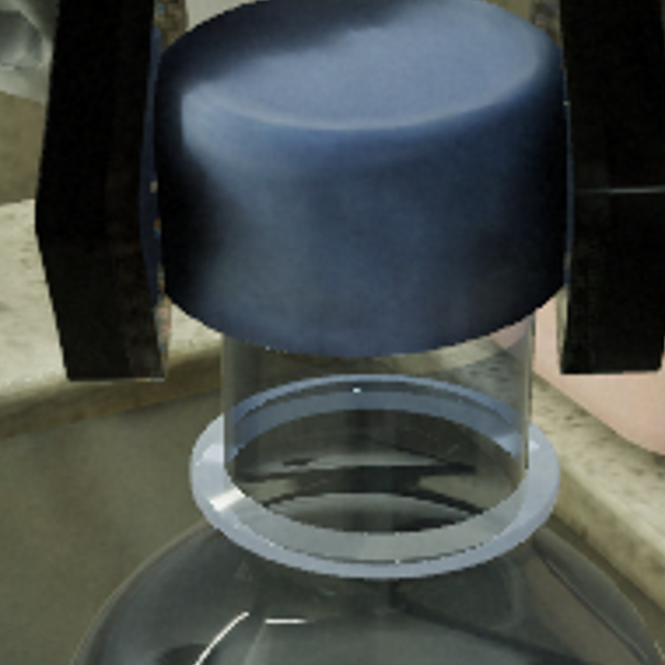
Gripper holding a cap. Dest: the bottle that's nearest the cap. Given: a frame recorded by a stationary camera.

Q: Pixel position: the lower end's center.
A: [364, 250]

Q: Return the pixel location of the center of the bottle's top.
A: [375, 452]

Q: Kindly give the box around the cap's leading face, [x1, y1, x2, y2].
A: [152, 158, 575, 359]

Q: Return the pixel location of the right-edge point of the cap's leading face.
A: [576, 247]

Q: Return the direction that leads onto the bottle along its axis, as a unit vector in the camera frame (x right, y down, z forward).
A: [-0.02, 0.89, 0.45]

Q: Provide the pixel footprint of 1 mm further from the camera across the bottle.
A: 6.3

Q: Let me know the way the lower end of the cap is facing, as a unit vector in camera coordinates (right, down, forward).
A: [0.02, 0.87, 0.50]

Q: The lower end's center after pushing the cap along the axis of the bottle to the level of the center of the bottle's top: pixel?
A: [360, 472]

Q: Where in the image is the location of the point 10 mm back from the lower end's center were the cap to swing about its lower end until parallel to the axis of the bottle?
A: [366, 127]

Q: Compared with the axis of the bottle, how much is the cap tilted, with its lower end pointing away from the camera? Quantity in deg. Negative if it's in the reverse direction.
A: +3

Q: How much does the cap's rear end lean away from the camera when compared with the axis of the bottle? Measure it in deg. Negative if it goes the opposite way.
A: -3

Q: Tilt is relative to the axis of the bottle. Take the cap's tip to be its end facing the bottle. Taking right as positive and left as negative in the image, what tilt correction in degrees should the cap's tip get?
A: -2°

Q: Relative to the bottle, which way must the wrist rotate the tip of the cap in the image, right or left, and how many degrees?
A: Left, 2 degrees

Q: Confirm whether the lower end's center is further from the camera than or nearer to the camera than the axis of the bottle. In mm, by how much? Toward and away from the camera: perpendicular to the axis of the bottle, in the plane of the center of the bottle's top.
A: 3.1 mm nearer

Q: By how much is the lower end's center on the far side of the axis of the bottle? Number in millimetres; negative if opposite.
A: -3.1
